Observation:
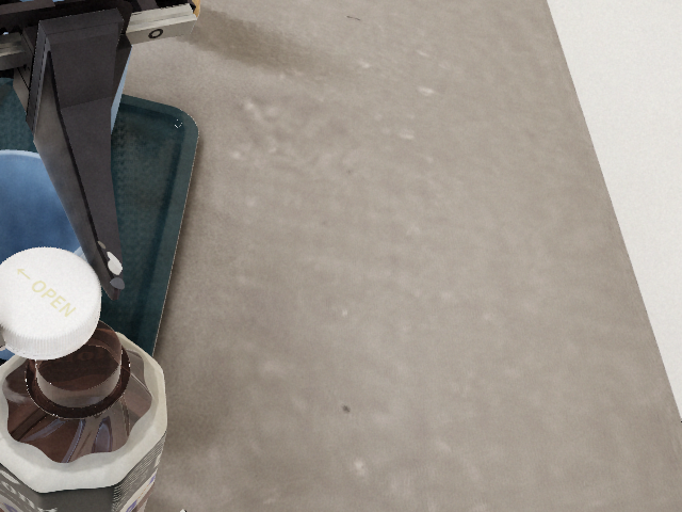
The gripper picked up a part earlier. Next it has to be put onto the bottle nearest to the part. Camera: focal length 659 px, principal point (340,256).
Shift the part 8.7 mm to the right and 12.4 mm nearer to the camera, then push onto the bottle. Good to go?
No. Tilt the part's top 4° further from the camera, pivoting on its lower end. Then make that move, and guide it straight on.
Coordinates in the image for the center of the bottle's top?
(79,352)
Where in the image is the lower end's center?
(46,313)
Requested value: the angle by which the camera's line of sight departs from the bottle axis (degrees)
27°
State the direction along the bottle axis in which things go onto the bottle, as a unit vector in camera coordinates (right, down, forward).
[-0.30, 0.56, 0.77]
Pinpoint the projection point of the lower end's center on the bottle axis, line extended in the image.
(79,347)
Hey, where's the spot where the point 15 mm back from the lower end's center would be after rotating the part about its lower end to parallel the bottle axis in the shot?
(44,287)
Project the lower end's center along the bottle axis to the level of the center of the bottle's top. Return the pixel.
(46,318)
